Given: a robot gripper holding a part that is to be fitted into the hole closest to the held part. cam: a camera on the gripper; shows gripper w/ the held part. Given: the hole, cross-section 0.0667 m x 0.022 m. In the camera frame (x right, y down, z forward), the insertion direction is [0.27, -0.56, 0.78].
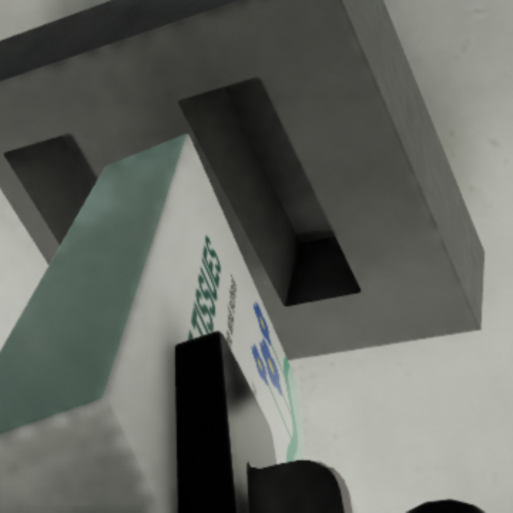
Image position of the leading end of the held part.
[204, 280]
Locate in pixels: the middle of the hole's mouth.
[272, 199]
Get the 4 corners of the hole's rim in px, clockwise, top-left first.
[176, 100], [259, 76], [362, 292], [284, 307]
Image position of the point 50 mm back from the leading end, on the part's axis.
[188, 384]
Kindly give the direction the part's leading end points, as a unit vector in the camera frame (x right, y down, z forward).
[0.10, -0.27, 0.96]
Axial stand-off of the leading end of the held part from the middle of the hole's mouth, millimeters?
36.9 mm
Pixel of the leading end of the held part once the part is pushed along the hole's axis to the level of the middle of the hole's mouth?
[239, 185]
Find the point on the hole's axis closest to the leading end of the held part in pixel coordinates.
[241, 296]
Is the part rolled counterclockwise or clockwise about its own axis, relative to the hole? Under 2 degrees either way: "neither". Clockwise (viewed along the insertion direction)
neither
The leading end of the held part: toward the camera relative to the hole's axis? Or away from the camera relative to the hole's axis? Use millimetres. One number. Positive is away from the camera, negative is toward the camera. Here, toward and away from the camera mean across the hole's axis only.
-1.1
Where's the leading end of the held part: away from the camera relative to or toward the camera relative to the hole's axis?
toward
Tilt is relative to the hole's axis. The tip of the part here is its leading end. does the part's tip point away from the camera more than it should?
yes
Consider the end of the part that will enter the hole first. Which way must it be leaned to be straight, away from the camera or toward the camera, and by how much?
Toward the camera, 22°
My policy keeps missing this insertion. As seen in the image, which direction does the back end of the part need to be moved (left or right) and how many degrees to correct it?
Left, 5 degrees
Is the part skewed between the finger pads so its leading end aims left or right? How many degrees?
right, 1 degree
